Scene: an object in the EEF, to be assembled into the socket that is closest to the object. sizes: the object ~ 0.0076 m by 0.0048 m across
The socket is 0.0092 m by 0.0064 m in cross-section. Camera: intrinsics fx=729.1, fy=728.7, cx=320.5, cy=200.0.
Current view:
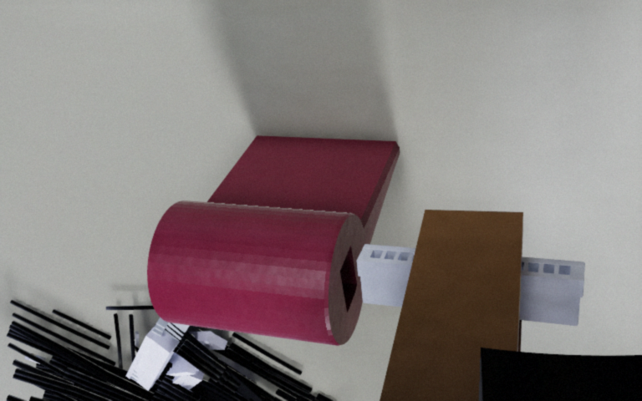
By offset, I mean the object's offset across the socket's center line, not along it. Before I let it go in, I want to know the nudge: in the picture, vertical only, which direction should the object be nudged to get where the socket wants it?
Down
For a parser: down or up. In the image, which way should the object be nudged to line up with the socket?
down
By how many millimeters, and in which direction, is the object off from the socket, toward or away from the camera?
7.7 mm toward the camera
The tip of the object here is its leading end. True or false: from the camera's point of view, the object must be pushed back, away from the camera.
True
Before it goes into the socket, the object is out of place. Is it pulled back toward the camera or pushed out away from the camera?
Pulled back
